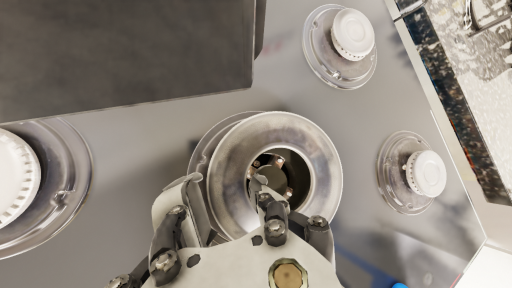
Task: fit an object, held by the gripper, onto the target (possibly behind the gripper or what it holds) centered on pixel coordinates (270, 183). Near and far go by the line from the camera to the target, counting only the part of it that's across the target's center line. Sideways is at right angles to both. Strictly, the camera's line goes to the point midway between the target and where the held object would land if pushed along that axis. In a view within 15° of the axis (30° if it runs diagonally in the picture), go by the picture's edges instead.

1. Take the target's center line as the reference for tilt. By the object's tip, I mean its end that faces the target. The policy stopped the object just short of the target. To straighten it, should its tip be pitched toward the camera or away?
Its tip should be pitched toward the camera.

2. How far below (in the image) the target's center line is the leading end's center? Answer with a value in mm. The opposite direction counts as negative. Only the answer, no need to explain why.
-5.7

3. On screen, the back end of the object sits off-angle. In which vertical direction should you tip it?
Up

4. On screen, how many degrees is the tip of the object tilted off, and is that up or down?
4.8°, up

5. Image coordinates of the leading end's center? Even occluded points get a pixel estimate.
(279, 181)

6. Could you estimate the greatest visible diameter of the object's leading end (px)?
142

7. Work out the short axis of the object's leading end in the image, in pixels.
134

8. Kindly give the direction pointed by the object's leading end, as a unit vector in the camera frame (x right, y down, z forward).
[-0.18, 0.03, 0.98]

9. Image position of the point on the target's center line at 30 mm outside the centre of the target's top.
(282, 188)

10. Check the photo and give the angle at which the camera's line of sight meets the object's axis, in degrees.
21.8

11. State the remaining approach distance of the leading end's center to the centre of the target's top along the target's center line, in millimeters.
Can't tell exactly at this size: roughly 10 to 29 mm. A closer look would help.

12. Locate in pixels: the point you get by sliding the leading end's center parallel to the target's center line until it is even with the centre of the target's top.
(271, 178)
